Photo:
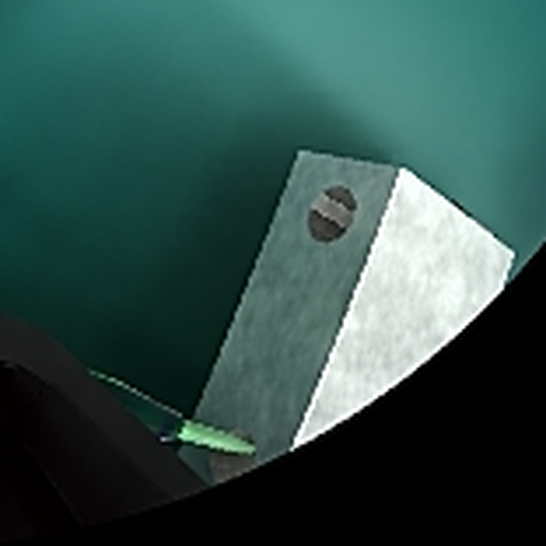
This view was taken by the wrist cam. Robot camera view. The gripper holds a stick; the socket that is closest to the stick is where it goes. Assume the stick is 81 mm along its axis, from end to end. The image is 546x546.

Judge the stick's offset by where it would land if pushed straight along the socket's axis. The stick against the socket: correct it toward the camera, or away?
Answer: away
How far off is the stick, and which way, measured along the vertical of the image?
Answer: 1.9 mm toward the top
